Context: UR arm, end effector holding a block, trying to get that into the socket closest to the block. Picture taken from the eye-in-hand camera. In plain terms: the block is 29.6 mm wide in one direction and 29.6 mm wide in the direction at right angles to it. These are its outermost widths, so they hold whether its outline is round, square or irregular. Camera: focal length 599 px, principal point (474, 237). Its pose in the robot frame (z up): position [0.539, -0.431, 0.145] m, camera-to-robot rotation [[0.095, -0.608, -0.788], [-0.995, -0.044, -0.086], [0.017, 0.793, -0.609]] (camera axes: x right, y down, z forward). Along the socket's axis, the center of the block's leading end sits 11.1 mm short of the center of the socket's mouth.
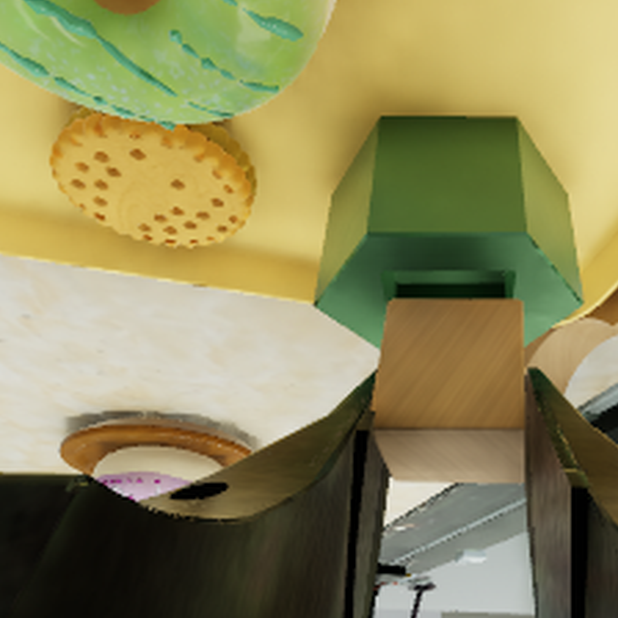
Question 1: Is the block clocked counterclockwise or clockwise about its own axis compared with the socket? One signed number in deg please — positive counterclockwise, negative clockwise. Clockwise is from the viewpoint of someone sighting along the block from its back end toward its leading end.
+5
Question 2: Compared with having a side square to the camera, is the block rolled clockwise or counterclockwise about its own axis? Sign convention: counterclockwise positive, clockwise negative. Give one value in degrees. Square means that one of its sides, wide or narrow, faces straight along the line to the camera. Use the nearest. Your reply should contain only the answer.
+7
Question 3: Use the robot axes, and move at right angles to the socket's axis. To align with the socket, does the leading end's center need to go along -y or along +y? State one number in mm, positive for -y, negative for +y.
-2.2
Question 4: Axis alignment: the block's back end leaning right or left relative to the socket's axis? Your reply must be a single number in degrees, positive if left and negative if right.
+3
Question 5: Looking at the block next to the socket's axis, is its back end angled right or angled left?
Left
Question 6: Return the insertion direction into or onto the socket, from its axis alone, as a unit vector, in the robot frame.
[0.00, 0.00, -1.00]
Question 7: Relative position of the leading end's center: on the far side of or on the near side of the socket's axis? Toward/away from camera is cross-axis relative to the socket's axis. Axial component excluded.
Near side
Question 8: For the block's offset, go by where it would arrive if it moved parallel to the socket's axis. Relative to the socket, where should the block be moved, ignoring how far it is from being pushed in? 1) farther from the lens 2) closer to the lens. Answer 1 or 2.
1
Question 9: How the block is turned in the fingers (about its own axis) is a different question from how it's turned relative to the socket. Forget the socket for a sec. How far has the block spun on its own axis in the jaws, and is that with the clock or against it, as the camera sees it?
5 degrees against the clock
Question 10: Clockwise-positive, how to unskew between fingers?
+5°
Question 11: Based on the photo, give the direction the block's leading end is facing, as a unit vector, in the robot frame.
[-0.05, -0.06, -1.00]
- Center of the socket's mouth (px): (449, 306)
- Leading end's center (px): (460, 333)
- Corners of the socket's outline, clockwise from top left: (379, 271), (516, 271), (508, 336), (392, 337)
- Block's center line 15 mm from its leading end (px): (456, 392)
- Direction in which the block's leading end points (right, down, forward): [0.04, -0.75, 0.65]
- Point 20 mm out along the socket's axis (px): (448, 380)
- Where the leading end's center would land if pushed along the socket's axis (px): (460, 293)
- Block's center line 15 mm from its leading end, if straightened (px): (460, 394)
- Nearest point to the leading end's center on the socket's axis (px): (448, 346)
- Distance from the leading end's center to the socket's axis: 6.8 mm
